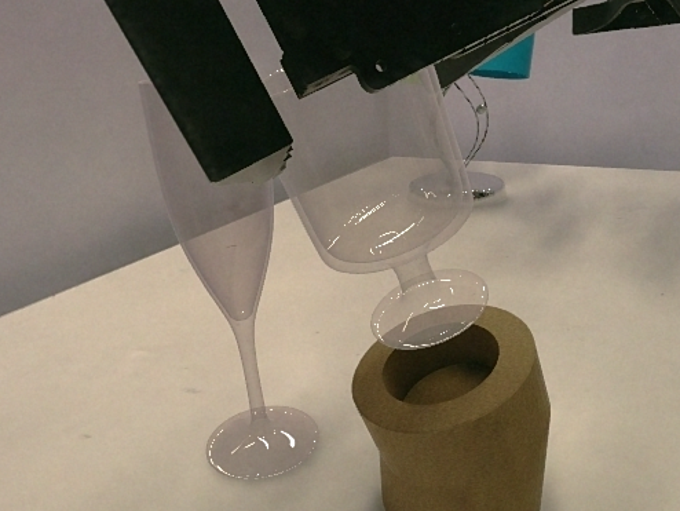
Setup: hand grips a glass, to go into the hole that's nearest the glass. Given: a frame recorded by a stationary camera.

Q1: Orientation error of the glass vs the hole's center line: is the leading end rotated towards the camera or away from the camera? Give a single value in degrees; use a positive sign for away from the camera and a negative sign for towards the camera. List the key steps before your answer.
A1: Leading end at x=429, y=310
50 mm back along its center line: x=391, y=215
If it were straight, that would be at x=394, y=214
The difference has a component of 0.2 px away from the camera
At about 0.95 px/mm, that's 0.2 / 0.95 = 0.2 mm
Its rear end leans asin(0.2 / 50) = 0° that way
Final answer: 0
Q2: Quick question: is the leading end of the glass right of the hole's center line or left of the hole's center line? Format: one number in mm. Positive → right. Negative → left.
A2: 4.1
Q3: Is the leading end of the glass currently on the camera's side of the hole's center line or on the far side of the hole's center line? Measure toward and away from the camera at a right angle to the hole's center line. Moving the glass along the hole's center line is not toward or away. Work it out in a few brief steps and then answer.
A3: Leading end at x=429, y=310, hole at x=438, y=360
Gap along the axis ≈ 23.8 mm
Pushed straight in, it lands at x=444, y=349
Its miss has a component of 8.5 px away from the camera
Scale that way ≈ 1.28 px/mm
Offset = 8.5 / 1.28 = 6.6 mm
Final answer: far side
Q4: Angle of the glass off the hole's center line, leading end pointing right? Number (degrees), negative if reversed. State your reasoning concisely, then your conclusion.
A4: Leading end at x=429, y=310
50 mm back along its center line: x=391, y=215
If it were straight, that would be at x=394, y=214
The difference has a component of 2.9 px left
At about 2.44 px/mm, that's 2.9 / 2.44 = 1.2 mm
Its rear end leans asin(1.2 / 50) = 1° that way, so its leading end points right
Final answer: 1
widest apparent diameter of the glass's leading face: 122 px
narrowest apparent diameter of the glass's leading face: 66 px
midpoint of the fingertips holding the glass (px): x=334, y=97
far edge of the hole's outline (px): x=427, y=328
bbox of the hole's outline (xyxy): [381, 322, 499, 404]
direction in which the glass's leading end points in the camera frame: [0.36, 0.77, 0.53]
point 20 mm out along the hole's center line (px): x=426, y=328
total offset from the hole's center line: 7.8 mm
